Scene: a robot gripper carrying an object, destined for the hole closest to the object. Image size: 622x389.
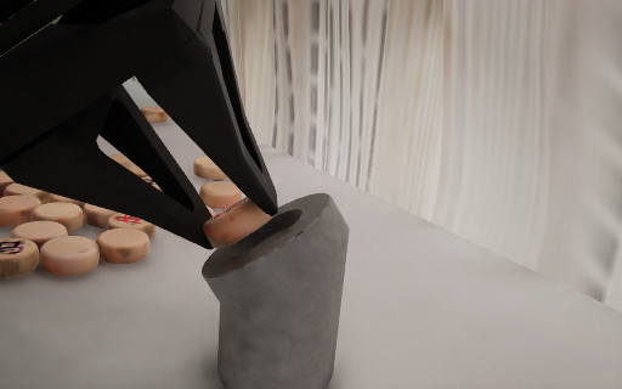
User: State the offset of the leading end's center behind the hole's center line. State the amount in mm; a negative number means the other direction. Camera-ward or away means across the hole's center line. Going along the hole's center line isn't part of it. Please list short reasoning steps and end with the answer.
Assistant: Leading end at [246, 231], hole at [265, 232]
Gap along the axis ≈ 4.0 mm
Pushed straight in, it lands at [252, 240]
Its miss has a component of 0.5 px toward the viewer
Scale that way ≈ 0.64 px/mm
Offset = 0.5 / 0.64 = 0.8 mm
So: -0.8

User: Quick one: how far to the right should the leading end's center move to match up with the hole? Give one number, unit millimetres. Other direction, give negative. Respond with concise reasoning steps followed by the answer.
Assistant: Leading end at [246, 231], hole at [265, 232]
Gap along the axis ≈ 4.0 mm
Pushed straight in, it lands at [252, 240]
Its miss has a component of 15.6 px to the left
Scale that way ≈ 2.76 px/mm
Offset = 15.6 / 2.76 = 5.7 mm
So: 5.7

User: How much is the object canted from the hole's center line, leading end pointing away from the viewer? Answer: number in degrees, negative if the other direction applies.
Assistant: -6

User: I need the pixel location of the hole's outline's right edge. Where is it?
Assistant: [301, 210]

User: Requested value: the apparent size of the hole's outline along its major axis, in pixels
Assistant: 85

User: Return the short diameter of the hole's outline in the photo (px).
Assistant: 20

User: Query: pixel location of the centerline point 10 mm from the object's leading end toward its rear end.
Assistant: [232, 207]

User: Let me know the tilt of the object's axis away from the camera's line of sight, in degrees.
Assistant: 83

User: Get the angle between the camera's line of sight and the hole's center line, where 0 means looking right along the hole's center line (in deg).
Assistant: 76

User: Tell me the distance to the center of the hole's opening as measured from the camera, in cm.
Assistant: 23.7 cm

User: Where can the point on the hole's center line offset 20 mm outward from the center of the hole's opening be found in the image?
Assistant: [237, 185]
